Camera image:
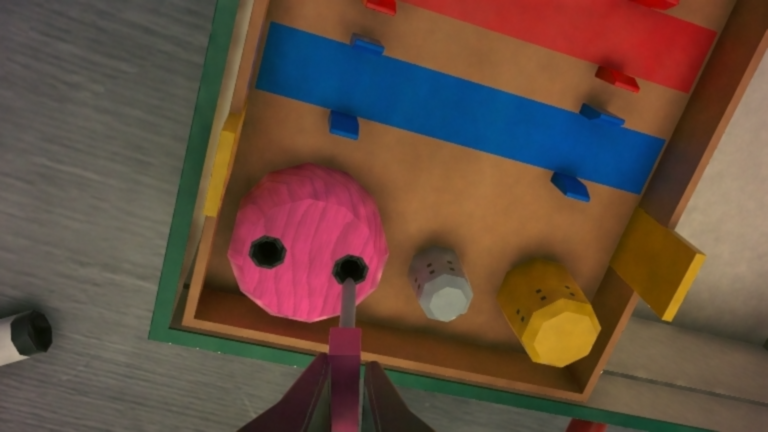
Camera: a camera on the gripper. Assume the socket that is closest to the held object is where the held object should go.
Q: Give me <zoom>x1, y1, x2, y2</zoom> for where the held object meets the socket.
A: <zoom>280, 230, 410, 360</zoom>
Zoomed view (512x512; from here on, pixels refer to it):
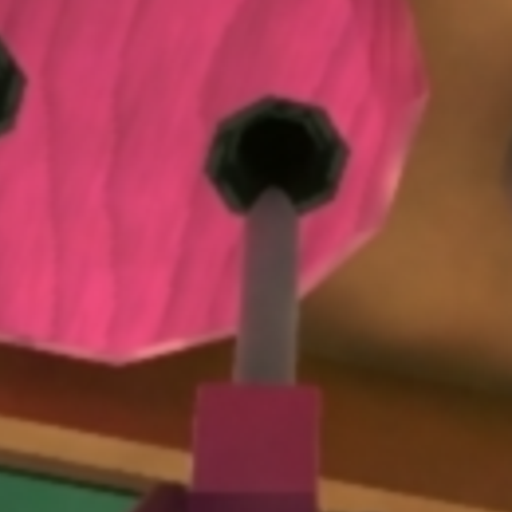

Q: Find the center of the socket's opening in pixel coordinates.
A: (277, 160)

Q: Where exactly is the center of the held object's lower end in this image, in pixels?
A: (274, 195)

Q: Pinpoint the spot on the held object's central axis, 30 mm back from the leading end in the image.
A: (260, 449)

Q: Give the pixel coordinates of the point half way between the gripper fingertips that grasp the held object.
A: (256, 483)

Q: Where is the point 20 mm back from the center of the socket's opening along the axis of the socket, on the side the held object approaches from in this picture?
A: (297, 303)

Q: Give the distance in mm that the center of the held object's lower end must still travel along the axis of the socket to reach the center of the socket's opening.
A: 0.9 mm

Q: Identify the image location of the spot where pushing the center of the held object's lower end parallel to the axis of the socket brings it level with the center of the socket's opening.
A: (273, 189)

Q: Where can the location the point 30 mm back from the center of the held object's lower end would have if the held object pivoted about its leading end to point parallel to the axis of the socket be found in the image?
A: (305, 428)

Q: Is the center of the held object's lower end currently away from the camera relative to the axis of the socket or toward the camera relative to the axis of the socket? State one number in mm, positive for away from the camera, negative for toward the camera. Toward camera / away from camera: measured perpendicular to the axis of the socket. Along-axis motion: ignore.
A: +2.3

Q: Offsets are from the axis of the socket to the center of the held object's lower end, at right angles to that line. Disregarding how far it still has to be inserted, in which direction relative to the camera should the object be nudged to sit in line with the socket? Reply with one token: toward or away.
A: toward

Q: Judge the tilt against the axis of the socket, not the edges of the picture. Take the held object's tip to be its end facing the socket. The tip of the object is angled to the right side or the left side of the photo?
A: It is angled to the right side.

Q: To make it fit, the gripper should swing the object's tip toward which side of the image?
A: Left

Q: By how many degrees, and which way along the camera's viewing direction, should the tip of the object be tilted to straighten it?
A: 2° away from the camera

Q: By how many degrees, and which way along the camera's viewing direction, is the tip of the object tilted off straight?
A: 2° toward the camera
